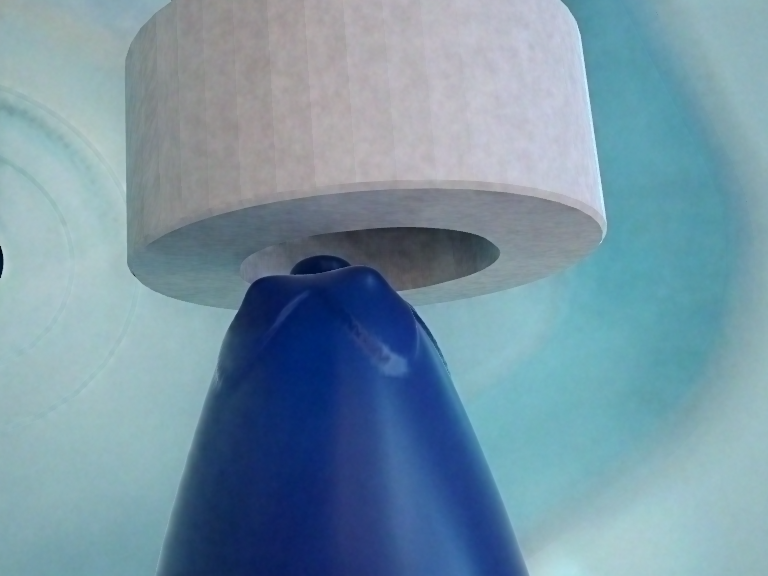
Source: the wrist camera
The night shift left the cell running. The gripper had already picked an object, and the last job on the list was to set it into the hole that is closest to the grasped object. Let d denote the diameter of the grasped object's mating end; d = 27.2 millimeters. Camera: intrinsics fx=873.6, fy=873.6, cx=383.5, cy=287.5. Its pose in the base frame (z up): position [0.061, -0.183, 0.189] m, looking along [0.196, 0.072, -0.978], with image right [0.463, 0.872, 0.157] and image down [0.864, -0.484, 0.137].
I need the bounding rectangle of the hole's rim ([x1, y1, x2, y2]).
[239, 227, 500, 295]
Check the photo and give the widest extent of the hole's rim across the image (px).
261
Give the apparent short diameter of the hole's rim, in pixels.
65
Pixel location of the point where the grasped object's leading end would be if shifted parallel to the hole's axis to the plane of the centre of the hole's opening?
(321, 260)
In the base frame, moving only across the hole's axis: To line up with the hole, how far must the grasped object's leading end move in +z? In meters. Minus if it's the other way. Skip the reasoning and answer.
-0.0030
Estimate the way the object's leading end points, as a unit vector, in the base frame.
[-0.72, 0.38, -0.58]
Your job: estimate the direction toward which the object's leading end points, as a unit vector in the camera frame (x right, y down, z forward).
[-0.09, -0.89, 0.45]
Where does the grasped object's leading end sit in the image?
(321, 264)
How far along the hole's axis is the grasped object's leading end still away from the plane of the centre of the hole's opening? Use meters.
0.0004 m
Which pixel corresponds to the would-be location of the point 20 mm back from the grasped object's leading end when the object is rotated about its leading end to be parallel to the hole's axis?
(333, 451)
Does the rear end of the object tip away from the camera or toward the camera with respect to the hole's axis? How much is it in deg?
14° toward
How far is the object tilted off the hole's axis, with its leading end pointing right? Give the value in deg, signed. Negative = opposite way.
0
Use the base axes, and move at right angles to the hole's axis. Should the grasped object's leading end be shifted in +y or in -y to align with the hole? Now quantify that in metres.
0.0046 m +y
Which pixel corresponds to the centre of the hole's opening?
(369, 265)
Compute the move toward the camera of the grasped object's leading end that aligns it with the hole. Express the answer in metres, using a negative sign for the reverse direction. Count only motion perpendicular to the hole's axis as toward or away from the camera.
-0.0039
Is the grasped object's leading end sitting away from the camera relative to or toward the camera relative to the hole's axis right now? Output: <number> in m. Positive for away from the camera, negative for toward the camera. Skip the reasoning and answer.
-0.0039
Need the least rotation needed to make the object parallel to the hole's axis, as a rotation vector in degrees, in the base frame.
[6, 13, 1]
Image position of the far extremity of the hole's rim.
(368, 294)
